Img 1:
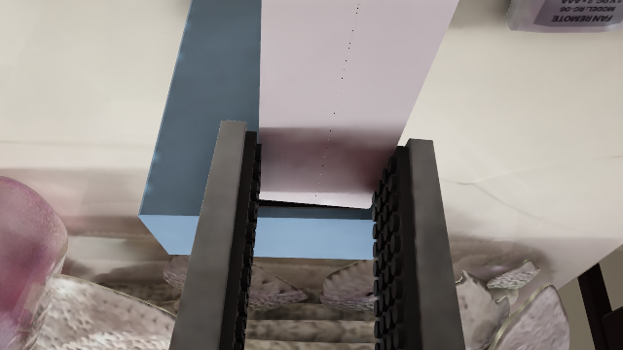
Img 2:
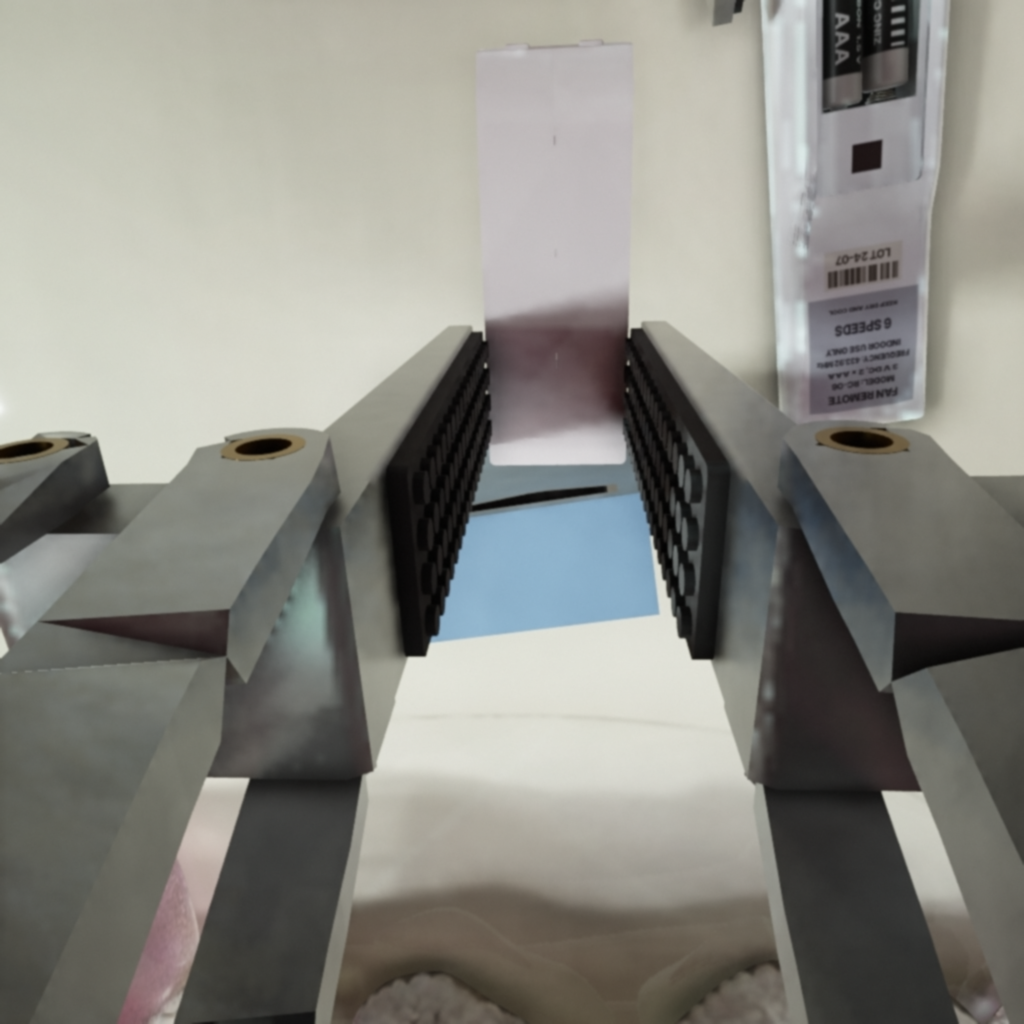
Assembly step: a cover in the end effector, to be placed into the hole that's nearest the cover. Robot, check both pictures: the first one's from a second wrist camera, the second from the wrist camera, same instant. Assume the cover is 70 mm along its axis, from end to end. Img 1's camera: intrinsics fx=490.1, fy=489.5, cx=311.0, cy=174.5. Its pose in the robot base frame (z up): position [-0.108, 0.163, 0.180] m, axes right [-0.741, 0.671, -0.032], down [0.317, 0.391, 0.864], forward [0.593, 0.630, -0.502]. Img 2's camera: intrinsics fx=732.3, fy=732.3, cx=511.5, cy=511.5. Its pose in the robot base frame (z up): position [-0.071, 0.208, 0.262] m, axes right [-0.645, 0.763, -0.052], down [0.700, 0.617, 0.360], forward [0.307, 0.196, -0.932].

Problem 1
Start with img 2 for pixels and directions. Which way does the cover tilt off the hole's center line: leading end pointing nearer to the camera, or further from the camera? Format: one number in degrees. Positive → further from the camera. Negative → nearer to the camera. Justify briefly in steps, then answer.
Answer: If it were straight, the cover would be seen about 73° from end-on
It's seen about 77° from end-on
Its rear end leans 77 - 73 = 4° further from the camera, so its leading end points nearer to the camera
Answer: -4
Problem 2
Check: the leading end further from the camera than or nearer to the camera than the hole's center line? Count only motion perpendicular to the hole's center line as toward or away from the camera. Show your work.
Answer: Img 2: leading end at (557, 463), hole at (537, 497)
Img 1: leading end at (313, 200), hole at (294, 195)
Let g be the gap along the axis, d the offset away from img 2's camera, and s the offset to the right in img 2
s ≈ 5.0 mm
In img 2 it looks 5.6 mm out along the axis: 0.94 g + 0.33 d - 0.01 s = 5.6
In img 1 it looks -1.7 mm out along the axis: 0.47 g + 0.87 d - 0.12 s = -1.7
Solving: g = 8.0 mm, d = -5.6 mm
Answer: nearer
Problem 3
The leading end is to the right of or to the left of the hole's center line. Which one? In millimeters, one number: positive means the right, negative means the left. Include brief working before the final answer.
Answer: Leading end at (557, 463), hole at (537, 497)
Gap along the axis ≈ 7.9 mm
Pushed straight in, it lands at (563, 502)
Its miss has a component of 25.6 px to the right
Scale that way ≈ 5.1 px/mm
Offset = 25.6 / 5.1 = 5.0 mm
Answer: 5.0
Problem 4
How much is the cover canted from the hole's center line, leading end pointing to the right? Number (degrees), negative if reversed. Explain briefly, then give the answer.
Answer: Leading end at (557, 463)
50 mm back along its center line: (555, 175)
If it were straight, that would be at (510, 177)
The difference has a component of 45.5 px to the right
At about 6.01 px/mm, that's 45.5 / 6.01 = 7.6 mm
Its rear end leans asin(7.6 / 50) = 9° that way, so its leading end points to the left
Answer: -9
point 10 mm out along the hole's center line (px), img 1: (290, 175)
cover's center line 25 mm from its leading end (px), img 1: (328, 130)
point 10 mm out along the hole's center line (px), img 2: (528, 449)
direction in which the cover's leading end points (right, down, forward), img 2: [0.03, 0.96, 0.29]
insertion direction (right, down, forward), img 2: [0.18, 0.92, 0.35]
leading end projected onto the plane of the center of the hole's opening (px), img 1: (315, 215)
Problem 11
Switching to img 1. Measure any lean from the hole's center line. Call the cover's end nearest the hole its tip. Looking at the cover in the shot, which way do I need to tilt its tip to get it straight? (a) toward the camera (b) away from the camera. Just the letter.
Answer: b
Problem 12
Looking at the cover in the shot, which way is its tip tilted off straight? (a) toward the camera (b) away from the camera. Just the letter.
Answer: a
